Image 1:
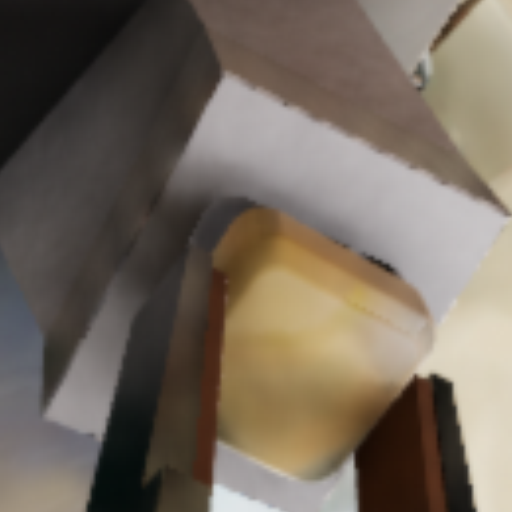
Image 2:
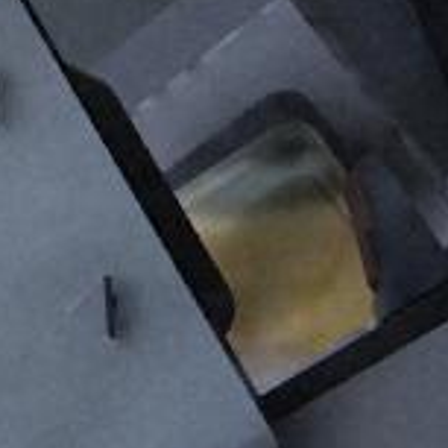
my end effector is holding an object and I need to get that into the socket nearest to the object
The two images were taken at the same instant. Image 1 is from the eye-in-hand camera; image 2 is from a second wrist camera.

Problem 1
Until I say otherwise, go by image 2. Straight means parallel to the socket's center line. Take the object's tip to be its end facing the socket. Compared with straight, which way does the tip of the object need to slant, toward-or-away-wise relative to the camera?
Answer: Toward the camera
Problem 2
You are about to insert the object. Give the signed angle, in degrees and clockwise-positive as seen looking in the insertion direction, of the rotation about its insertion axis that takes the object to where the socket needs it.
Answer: -4°
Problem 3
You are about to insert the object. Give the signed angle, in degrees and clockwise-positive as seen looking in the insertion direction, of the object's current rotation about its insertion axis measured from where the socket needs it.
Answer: +4°
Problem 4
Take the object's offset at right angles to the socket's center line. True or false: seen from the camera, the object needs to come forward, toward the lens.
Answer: True
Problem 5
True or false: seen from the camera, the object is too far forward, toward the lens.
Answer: False
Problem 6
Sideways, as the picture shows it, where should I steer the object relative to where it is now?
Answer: Further right
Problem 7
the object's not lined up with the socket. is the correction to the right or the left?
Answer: to the right
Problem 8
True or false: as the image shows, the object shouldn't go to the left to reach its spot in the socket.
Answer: True
